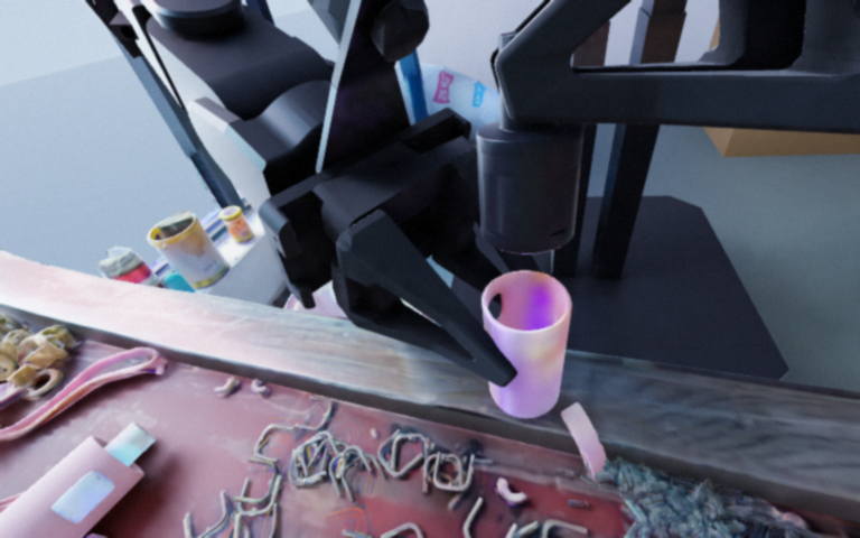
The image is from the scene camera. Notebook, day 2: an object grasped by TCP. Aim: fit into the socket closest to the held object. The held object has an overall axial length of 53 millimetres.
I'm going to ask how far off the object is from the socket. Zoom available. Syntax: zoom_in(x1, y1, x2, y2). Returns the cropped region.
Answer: zoom_in(350, 110, 660, 420)
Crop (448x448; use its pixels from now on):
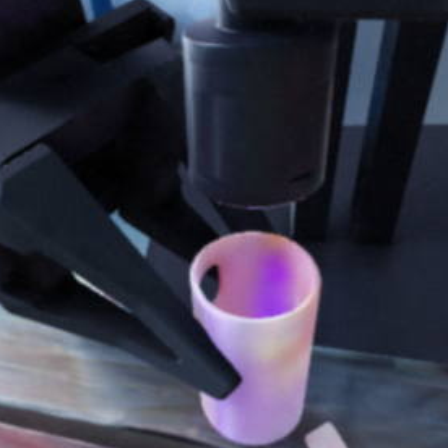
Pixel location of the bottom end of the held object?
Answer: (254, 177)
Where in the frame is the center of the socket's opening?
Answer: (253, 273)
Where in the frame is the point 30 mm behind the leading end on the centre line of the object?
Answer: (257, 31)
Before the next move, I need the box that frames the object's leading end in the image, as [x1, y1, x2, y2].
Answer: [189, 150, 323, 210]
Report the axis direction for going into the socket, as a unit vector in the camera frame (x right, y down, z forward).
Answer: [0.15, 0.74, 0.66]
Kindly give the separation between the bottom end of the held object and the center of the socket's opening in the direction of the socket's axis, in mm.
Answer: 29 mm
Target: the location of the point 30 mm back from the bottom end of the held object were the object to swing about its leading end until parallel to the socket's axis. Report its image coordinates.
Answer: (257, 40)
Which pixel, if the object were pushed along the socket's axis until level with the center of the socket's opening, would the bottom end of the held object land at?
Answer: (252, 271)
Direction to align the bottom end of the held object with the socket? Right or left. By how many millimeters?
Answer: 0 mm
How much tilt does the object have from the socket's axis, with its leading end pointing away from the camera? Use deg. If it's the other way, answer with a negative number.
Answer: -10
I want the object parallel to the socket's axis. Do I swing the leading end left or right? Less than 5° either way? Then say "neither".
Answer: neither
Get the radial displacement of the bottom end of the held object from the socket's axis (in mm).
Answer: 1 mm
